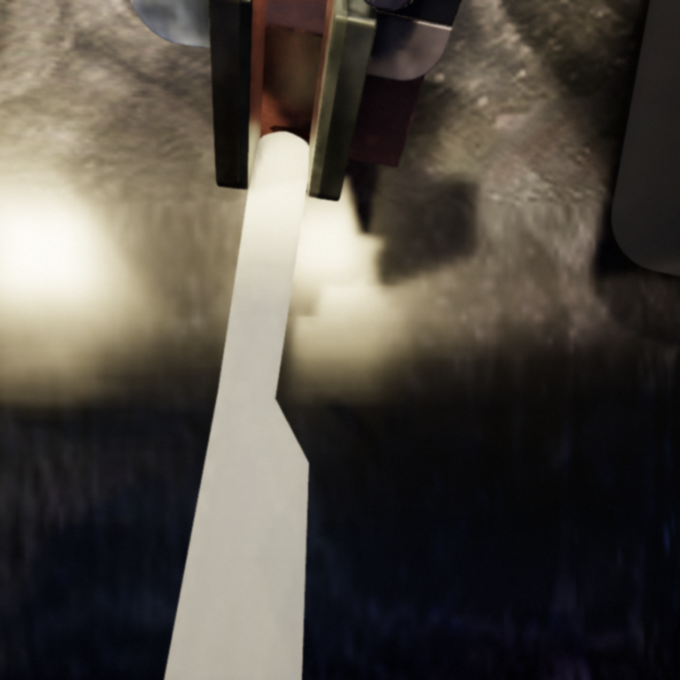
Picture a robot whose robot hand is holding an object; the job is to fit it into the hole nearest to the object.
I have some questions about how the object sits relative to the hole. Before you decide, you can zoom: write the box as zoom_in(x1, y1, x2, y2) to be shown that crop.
zoom_in(130, 60, 380, 310)
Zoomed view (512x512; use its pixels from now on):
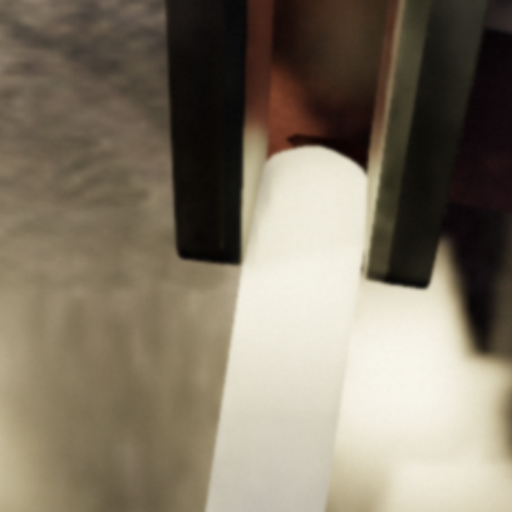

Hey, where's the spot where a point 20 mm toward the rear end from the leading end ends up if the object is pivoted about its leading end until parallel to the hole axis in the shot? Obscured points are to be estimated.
[284, 265]

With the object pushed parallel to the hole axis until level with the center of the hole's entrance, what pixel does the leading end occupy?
[327, 115]

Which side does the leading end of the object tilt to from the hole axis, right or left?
left

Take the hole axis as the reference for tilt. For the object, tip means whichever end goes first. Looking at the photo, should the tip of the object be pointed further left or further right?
It should be pointed further right.

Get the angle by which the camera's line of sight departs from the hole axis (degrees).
34.3

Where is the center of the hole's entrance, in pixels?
[341, 148]

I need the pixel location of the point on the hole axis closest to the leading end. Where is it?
[331, 185]

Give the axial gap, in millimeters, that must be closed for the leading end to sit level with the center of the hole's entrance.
7.5 mm

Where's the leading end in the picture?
[317, 152]

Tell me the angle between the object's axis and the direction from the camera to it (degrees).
34.5

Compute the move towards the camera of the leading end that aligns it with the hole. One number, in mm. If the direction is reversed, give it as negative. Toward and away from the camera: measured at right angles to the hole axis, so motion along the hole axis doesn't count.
-3.6

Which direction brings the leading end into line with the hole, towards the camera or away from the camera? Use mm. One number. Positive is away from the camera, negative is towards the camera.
3.6

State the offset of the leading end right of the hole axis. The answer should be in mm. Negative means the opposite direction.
-2.5

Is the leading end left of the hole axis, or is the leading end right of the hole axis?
left
